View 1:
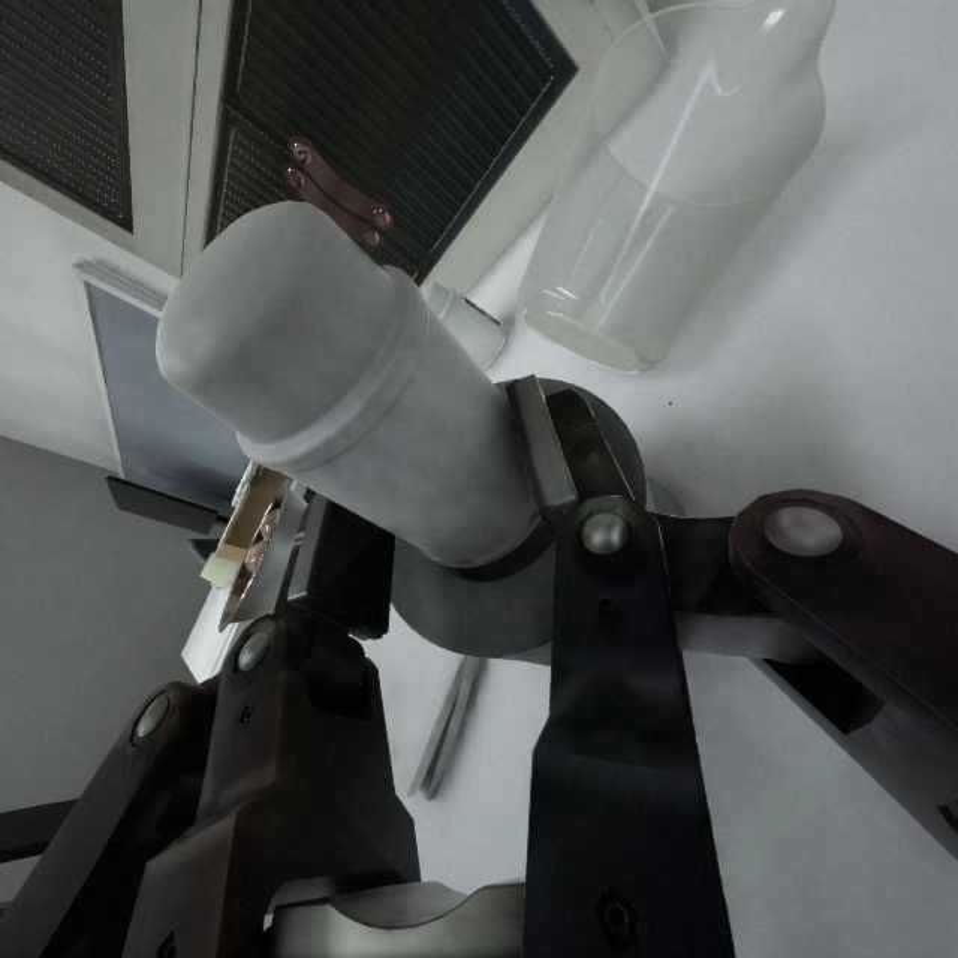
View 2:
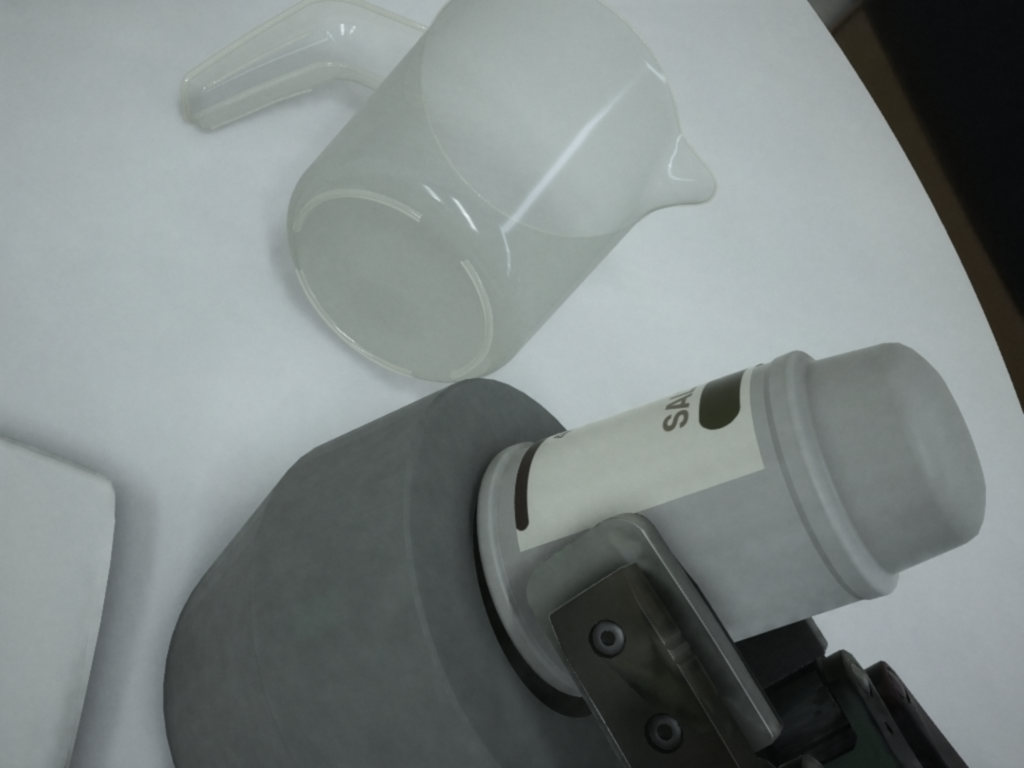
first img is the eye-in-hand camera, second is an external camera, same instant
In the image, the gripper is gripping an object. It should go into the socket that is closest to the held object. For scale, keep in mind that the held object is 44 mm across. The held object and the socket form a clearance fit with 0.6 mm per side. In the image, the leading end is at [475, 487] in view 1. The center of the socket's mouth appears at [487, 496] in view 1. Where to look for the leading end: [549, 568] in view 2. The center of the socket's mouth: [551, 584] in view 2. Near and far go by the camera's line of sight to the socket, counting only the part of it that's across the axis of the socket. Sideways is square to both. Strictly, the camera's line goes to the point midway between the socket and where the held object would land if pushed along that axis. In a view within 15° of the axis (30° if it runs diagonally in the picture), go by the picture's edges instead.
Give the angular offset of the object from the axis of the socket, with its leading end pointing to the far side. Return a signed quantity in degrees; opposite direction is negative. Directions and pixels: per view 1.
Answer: +0.6

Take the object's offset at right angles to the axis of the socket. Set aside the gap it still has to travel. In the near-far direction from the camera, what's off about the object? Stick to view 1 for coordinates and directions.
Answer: It's too far from the camera.

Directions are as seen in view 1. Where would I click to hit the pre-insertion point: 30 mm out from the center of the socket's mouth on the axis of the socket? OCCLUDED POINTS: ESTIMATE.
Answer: [423, 441]

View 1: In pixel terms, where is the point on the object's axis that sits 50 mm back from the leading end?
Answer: [334, 370]

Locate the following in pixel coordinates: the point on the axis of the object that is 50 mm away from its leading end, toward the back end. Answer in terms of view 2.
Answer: [826, 478]

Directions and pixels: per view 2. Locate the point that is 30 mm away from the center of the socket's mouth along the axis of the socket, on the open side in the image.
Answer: [705, 533]

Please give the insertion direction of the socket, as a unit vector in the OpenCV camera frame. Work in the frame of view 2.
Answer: [-0.81, 0.36, 0.46]

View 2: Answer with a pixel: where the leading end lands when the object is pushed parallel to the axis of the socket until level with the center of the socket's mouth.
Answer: [540, 571]

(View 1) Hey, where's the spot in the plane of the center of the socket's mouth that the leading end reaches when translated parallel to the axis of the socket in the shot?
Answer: [478, 490]
